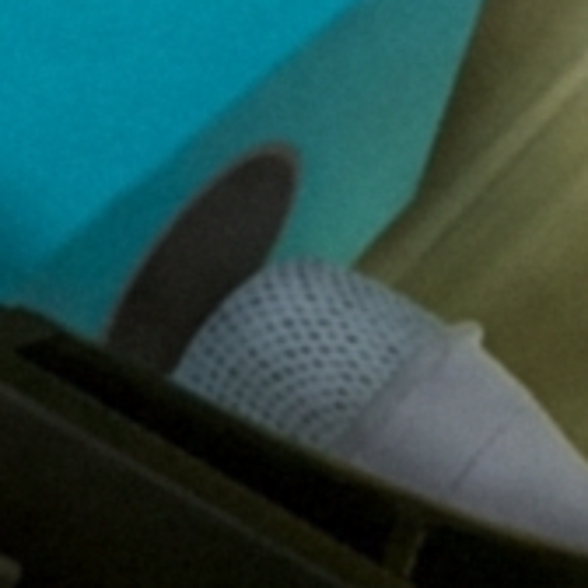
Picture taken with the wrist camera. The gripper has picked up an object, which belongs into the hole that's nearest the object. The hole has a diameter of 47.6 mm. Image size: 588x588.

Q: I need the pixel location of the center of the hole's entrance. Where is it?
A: (203, 277)

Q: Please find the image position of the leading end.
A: (229, 333)

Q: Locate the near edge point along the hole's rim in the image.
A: (159, 243)

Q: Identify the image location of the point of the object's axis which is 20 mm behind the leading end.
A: (323, 405)

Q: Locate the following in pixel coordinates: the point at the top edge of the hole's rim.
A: (289, 162)

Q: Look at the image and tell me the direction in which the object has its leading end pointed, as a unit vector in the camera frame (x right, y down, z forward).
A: [-0.80, -0.60, 0.08]

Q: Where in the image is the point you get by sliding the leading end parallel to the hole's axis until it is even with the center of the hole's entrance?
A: (188, 303)

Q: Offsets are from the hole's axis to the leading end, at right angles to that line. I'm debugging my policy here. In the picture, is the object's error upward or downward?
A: Downward

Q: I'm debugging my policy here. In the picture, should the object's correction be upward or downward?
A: Upward

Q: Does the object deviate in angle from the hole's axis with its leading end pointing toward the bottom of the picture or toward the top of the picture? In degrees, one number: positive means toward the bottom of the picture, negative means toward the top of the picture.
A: -2

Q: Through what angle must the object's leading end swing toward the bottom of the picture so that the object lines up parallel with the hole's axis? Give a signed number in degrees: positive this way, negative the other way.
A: 2

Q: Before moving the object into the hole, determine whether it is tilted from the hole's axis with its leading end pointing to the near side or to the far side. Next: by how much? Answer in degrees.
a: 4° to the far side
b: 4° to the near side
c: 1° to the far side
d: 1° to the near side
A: a

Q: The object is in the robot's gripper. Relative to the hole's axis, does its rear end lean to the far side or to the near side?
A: Near side

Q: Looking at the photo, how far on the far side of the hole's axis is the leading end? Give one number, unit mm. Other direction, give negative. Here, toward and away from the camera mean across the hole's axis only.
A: 1.8
